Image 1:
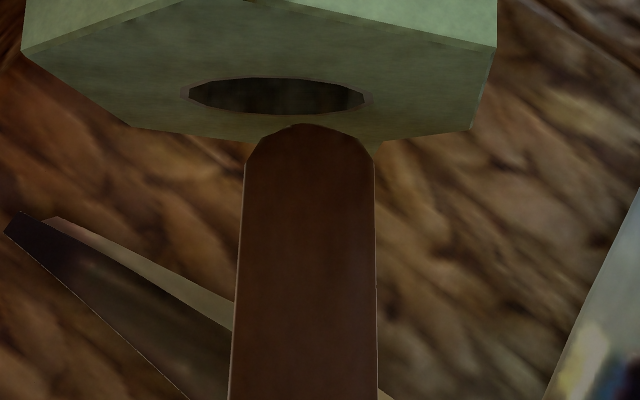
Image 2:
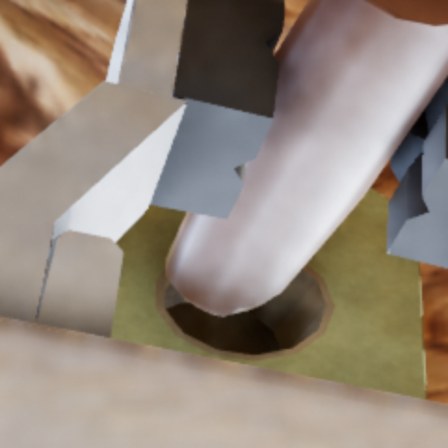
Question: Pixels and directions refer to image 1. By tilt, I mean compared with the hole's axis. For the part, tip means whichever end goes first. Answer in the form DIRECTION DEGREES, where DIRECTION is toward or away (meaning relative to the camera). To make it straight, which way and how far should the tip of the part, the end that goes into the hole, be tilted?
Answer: toward 2
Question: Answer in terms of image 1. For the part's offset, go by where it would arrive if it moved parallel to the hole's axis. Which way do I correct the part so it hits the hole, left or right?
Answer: left
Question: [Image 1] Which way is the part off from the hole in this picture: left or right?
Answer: right
